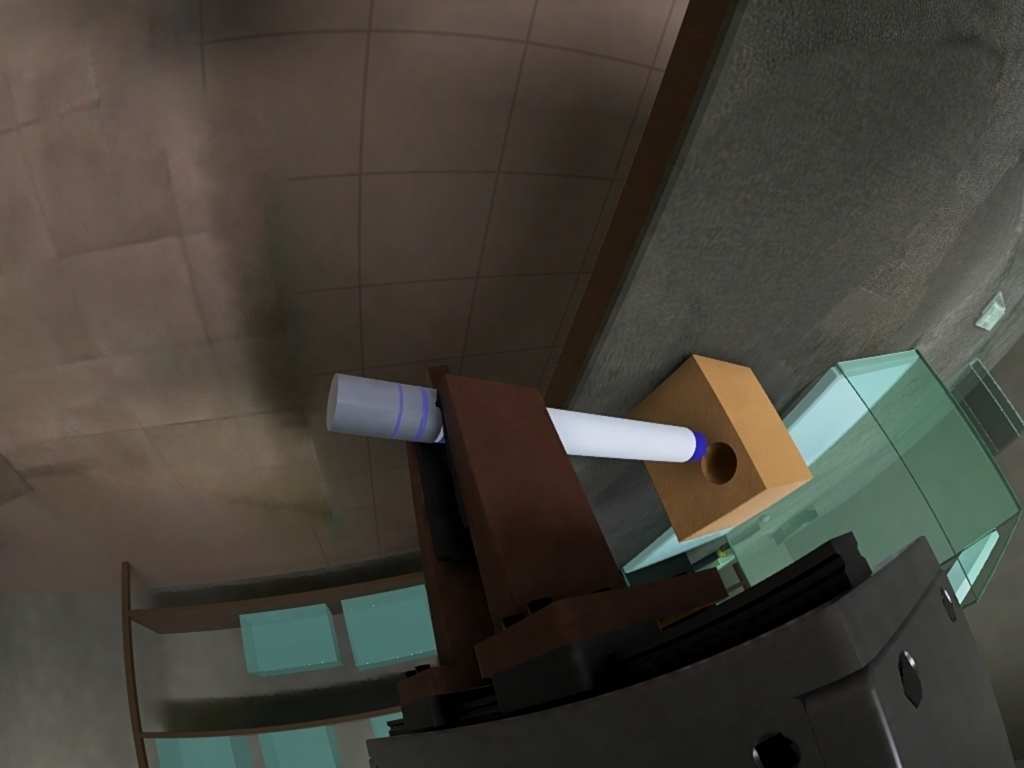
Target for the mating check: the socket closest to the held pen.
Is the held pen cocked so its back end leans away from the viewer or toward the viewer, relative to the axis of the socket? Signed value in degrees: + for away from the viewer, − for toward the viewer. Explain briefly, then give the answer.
Leading end at [695, 446]
50 mm back along its center line: [597, 435]
If it were straight, that would be at [605, 448]
The difference has a component of 8.4 px away from the viewer
At about 2.34 px/mm, that's 8.4 / 2.34 = 3.6 mm
Its back end leans asin(3.6 / 50) = 4° that way, so its leading end points toward the viewer
=> +4
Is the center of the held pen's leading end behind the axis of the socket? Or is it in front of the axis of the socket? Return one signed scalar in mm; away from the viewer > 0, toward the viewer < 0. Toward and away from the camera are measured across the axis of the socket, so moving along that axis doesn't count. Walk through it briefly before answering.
Leading end at [695, 446], socket at [718, 463]
Gap along the axis ≈ 7.8 mm
Pushed straight in, it lands at [706, 445]
Its miss has a component of 11.8 px away from the viewer
Scale that way ≈ 2.17 px/mm
Offset = 11.8 / 2.17 = 5.4 mm
=> +5.4
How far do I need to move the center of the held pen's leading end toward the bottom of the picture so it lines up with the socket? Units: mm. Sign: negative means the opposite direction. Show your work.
Leading end at [695, 446], socket at [718, 463]
Gap along the axis ≈ 7.8 mm
Pushed straight in, it lands at [706, 445]
Its miss has a component of 18.2 px toward the top of the picture
Scale that way ≈ 2.59 px/mm
Offset = 18.2 / 2.59 = 7.0 mm
=> +7.0
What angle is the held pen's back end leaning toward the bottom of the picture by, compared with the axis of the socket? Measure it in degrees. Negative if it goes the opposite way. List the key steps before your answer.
Leading end at [695, 446]
50 mm back along its center line: [597, 435]
If it were straight, that would be at [605, 448]
The difference has a component of 13.4 px toward the top of the picture
At about 3.27 px/mm, that's 13.4 / 3.27 = 4.1 mm
Its back end leans asin(4.1 / 50) = 5° that way, so its leading end points toward the bottom of the picture
=> -5
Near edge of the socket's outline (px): [737, 462]
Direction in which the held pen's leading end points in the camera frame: [0.86, 0.15, 0.50]
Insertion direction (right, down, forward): [0.82, 0.08, 0.57]
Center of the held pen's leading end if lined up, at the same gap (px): [708, 464]
